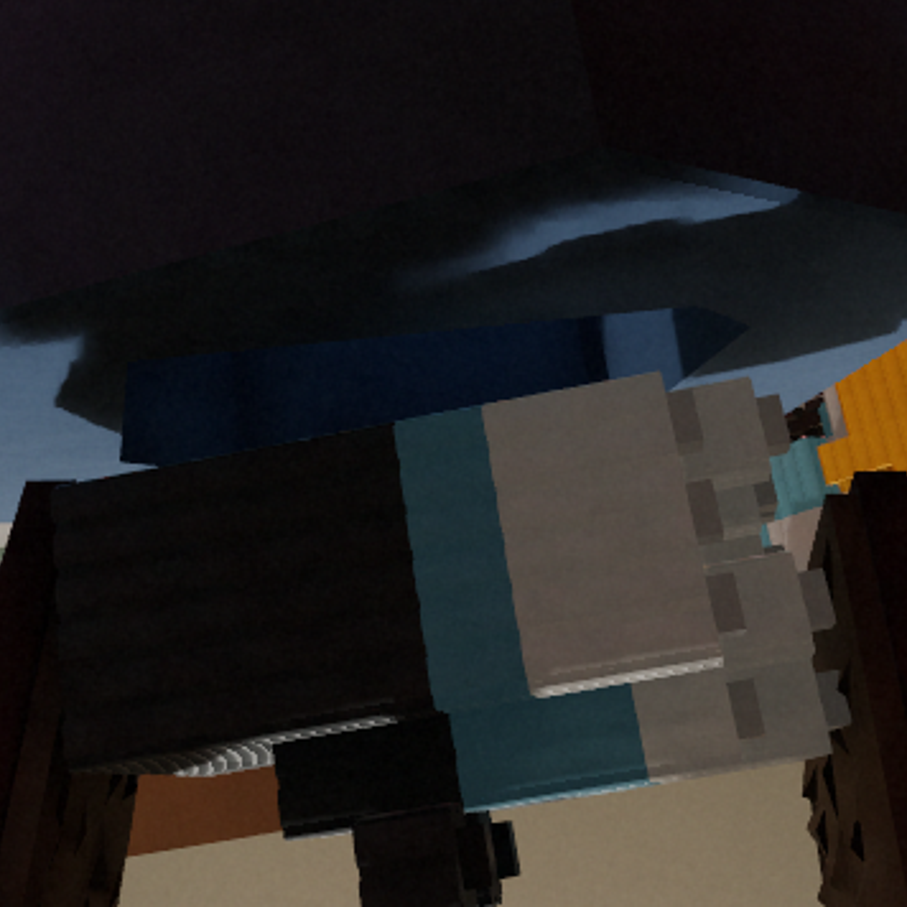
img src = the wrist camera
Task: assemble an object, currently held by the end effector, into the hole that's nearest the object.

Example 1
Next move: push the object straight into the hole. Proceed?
No. Roll the object 21° clockwise, as seen from its tail end. Move the object 1.8 mm to the left and 9.0 mm further from the camera. Then push it straight in.

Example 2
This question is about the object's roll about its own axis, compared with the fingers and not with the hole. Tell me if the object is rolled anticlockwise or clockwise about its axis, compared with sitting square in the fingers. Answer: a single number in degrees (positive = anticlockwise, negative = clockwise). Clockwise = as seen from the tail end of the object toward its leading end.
7

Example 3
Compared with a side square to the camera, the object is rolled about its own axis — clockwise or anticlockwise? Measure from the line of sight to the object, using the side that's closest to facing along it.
anticlockwise
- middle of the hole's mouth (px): [419, 403]
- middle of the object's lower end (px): [454, 474]
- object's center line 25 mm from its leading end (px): [511, 836]
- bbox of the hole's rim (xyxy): [120, 308, 740, 473]
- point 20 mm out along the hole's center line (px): [460, 655]
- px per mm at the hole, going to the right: 12.2
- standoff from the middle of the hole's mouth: 7.8 mm
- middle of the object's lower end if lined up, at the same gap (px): [434, 499]
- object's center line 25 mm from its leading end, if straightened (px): [514, 835]
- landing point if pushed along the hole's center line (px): [437, 373]
